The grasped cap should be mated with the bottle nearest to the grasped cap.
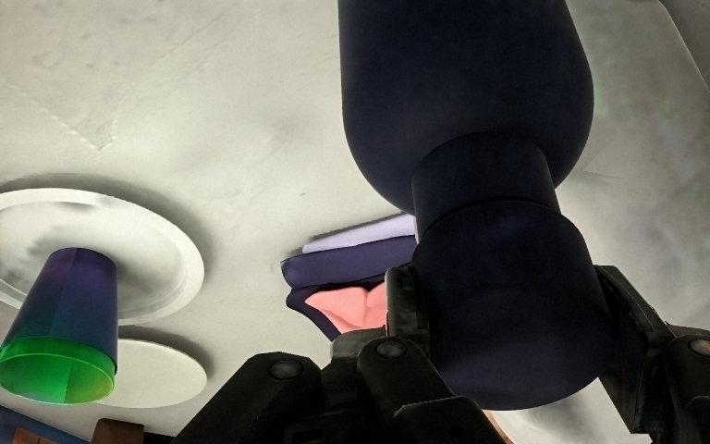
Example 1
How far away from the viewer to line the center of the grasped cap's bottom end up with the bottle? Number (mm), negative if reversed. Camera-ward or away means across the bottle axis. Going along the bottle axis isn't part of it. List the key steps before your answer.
Leading end at (496, 265), bottle at (491, 242)
Gap along the axis ≈ 8.4 mm
Pushed straight on, it lands at (491, 237)
Its miss has a component of 5.2 px toward the viewer
Scale that way ≈ 2.31 px/mm
Offset = 5.2 / 2.31 = 2.3 mm
=> +2.3
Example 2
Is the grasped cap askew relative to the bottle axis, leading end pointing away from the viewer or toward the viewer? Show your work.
Leading end at (496, 265)
20 mm back along its center line: (509, 330)
If it were straight, that would be at (511, 338)
The difference has a component of 7.5 px toward the viewer
At about 2.13 px/mm, that's 7.5 / 2.13 = 3.5 mm
Its rear end leans asin(3.5 / 20) = 10° that way, so its leading end points away from the viewer
=> away
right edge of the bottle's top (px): (566, 228)
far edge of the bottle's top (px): (499, 281)
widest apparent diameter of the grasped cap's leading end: 179 px
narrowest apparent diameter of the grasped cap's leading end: 121 px
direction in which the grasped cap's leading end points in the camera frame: [0.00, -0.67, 0.74]
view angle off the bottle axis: 55 degrees
